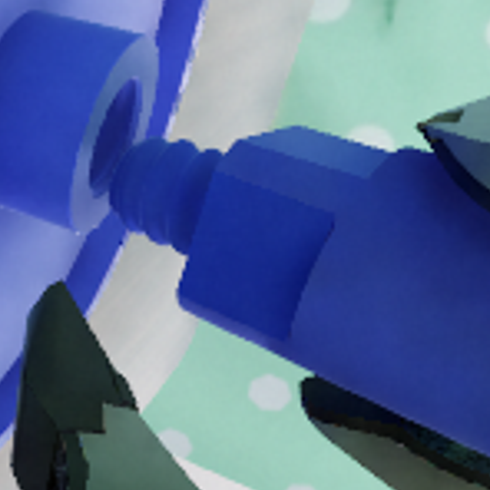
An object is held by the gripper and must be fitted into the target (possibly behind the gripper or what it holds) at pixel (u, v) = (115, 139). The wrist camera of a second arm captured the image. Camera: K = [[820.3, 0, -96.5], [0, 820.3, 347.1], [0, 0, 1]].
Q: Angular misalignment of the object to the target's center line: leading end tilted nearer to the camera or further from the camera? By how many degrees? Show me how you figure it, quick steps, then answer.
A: If it were straight, the object would be seen about 75° from end-on
It's seen about 62° from end-on
Its rear end leans 75 - 62 = 13° nearer to the camera, so its leading end points further from the camera
=> further, 13°
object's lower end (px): x=130, y=176
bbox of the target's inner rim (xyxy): [88, 79, 141, 196]
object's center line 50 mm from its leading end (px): x=358, y=262
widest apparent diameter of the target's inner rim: 124 px
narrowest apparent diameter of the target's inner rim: 34 px
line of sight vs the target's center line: 73°
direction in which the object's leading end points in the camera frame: [-0.67, -0.44, 0.60]
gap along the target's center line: 5.4 mm
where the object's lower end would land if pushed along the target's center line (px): x=108, y=169
